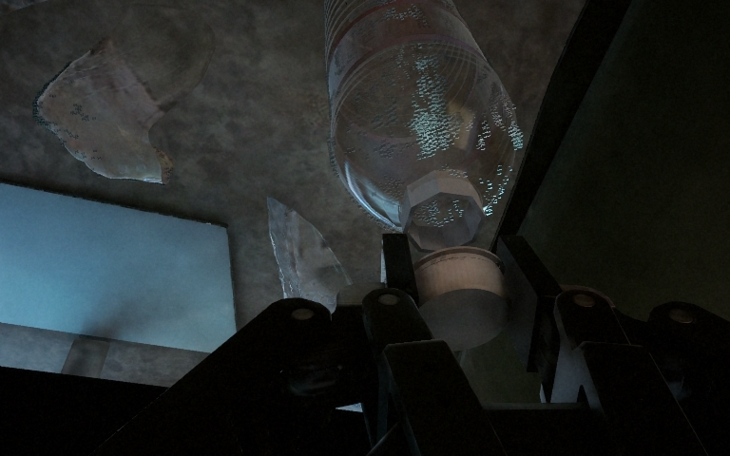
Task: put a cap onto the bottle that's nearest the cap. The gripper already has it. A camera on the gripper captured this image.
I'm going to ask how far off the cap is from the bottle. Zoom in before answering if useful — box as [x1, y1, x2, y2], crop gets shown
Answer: [330, 140, 540, 350]
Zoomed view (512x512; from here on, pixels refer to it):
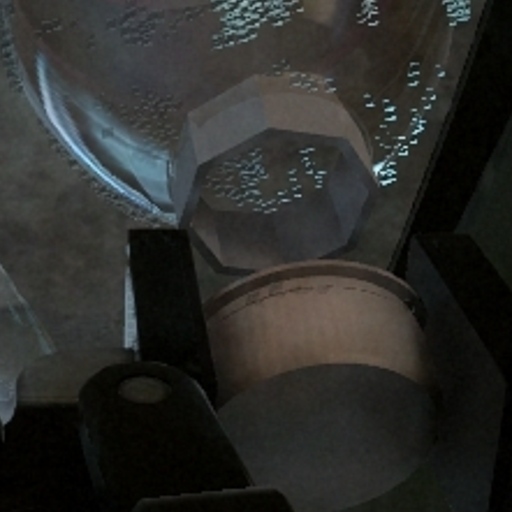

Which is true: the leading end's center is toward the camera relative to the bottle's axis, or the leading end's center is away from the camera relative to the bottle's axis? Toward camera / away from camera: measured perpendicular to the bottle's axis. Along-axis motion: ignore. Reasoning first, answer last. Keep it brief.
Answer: Leading end at (299, 350), bottle at (278, 208)
Gap along the axis ≈ 16.7 mm
Pushed straight on, it lands at (275, 255)
Its miss has a component of 44.5 px away from the camera
Scale that way ≈ 6.02 px/mm
Offset = 44.5 / 6.02 = 7.4 mm
So: Away

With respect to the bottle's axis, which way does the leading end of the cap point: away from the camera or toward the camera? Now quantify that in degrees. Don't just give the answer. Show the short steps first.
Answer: If it were straight, the cap would be seen about 47° from end-on
It's seen about 50° from end-on
Its rear end leans 50 - 47 = 3° away from the camera, so its leading end points toward the camera
So: Toward, 3°

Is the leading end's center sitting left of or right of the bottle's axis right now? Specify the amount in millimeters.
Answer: Left, 1.8 mm

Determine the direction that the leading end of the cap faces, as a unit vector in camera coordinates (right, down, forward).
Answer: [-0.08, -0.67, 0.73]

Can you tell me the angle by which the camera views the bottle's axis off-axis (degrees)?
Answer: 41°

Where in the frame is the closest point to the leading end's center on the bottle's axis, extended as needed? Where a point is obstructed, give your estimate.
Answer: (303, 302)
